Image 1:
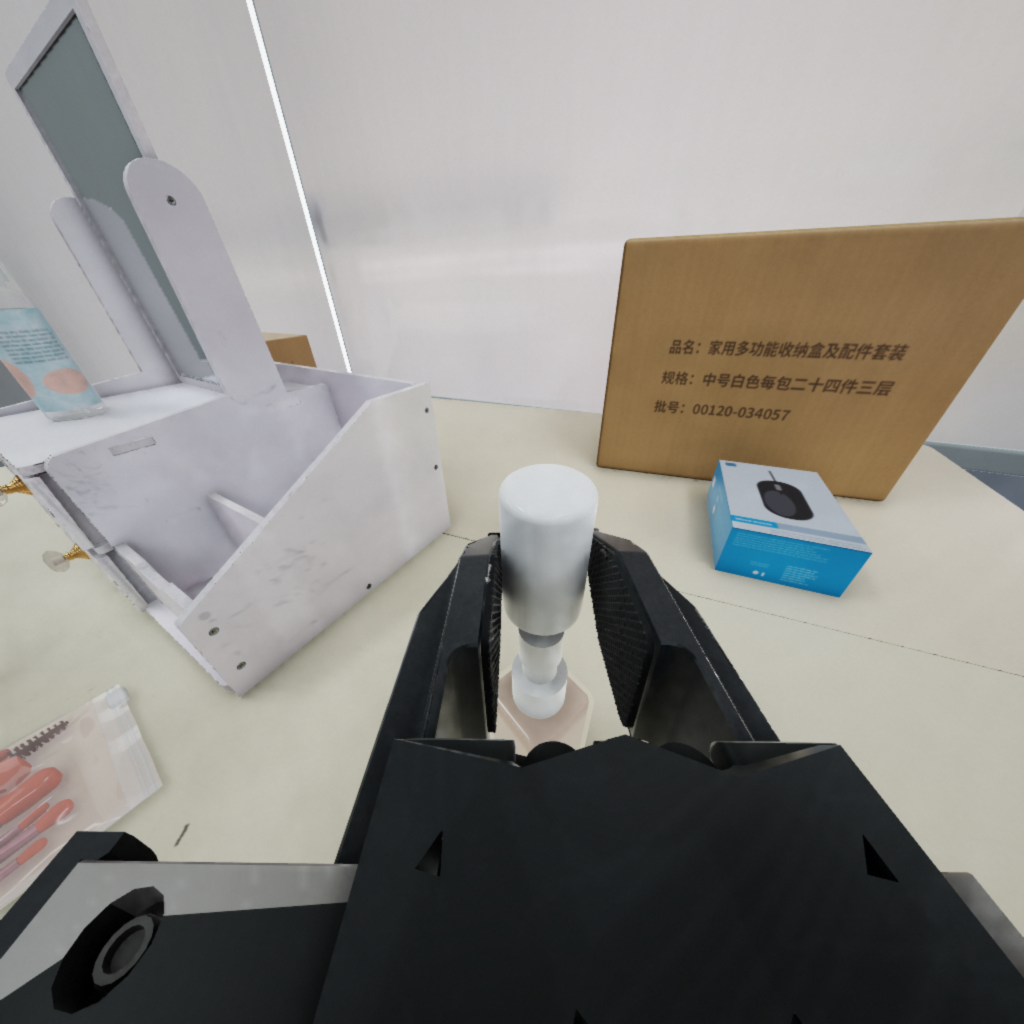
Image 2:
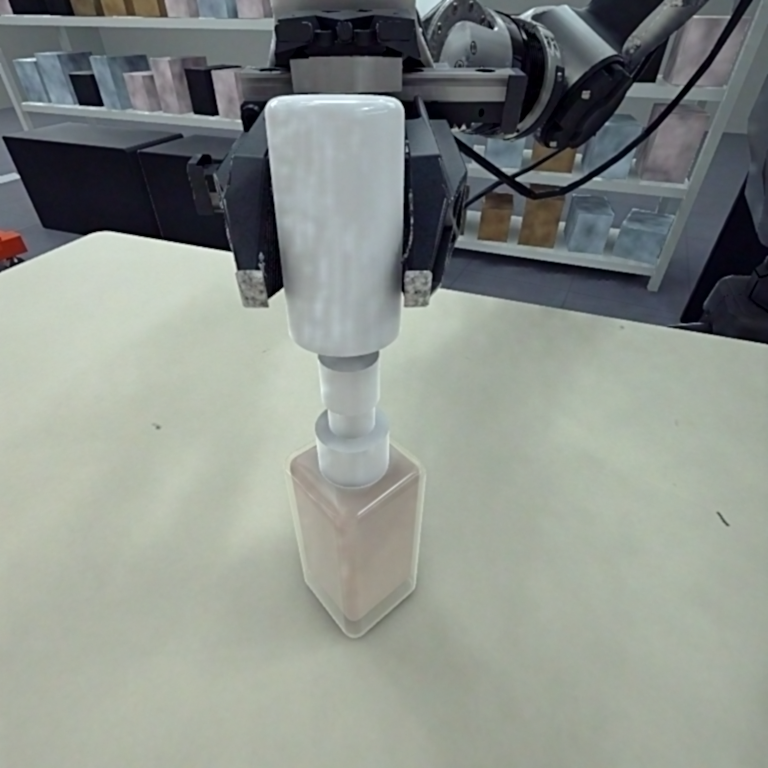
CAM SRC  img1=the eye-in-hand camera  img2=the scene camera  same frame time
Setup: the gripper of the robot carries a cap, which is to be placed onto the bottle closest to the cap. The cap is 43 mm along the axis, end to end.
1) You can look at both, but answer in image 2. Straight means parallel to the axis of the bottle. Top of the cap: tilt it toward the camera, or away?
Toward

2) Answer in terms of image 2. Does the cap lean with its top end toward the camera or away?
away

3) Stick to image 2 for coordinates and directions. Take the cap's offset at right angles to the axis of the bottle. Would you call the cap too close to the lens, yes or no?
Yes

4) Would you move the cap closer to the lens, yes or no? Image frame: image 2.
No

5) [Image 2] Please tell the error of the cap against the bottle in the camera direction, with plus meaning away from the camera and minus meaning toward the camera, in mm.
-3.0 mm
